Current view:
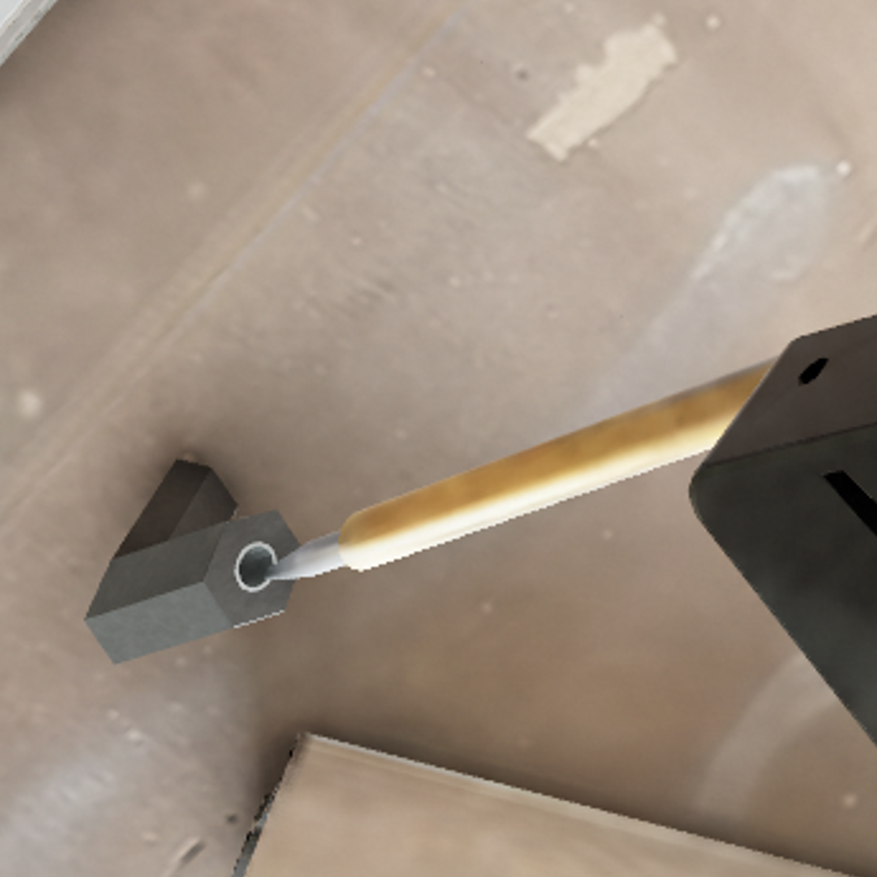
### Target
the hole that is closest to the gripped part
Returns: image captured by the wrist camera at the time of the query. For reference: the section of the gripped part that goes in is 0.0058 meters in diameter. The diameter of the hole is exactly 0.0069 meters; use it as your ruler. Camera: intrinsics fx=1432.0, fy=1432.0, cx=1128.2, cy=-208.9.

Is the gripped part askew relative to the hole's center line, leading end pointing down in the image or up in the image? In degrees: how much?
Down, 1.4°
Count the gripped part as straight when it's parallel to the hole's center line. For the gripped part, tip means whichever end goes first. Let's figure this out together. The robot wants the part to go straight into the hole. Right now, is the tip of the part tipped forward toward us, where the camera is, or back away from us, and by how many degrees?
Back away from us, 4.7 degrees.
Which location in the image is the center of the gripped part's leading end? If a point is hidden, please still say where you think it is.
(269, 573)
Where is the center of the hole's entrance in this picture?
(255, 566)
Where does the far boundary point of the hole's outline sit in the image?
(273, 561)
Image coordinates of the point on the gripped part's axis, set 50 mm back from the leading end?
(456, 506)
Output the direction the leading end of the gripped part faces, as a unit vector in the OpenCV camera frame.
[-0.84, 0.42, 0.34]
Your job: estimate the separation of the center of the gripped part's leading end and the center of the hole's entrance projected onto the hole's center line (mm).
2.3 mm
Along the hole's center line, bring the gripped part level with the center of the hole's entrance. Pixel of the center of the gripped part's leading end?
(260, 576)
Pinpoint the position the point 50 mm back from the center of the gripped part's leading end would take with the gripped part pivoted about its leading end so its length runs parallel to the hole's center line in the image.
(477, 507)
